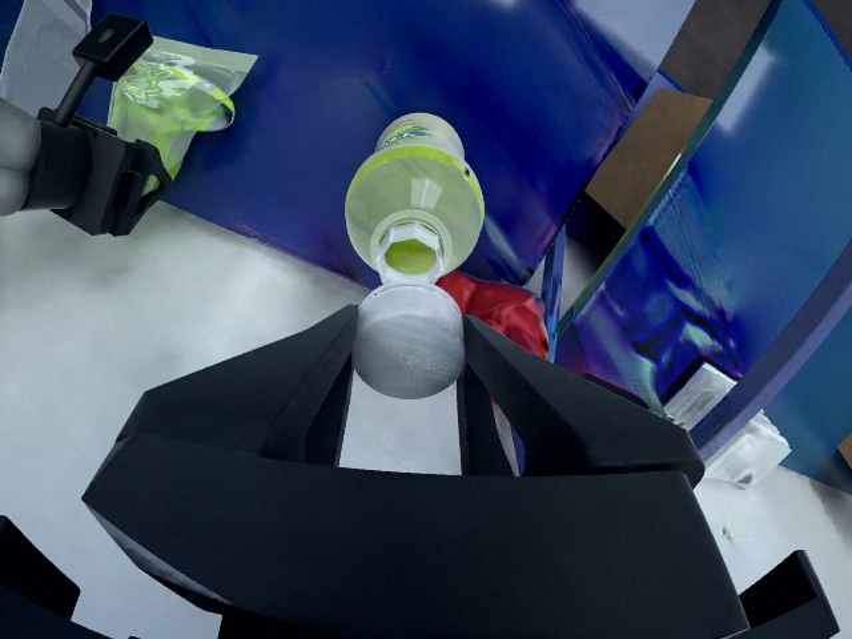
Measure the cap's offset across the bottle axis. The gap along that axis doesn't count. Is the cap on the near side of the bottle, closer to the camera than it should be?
No
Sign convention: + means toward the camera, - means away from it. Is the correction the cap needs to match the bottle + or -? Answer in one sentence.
The correction is +.
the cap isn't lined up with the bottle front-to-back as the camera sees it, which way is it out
back, away from the camera
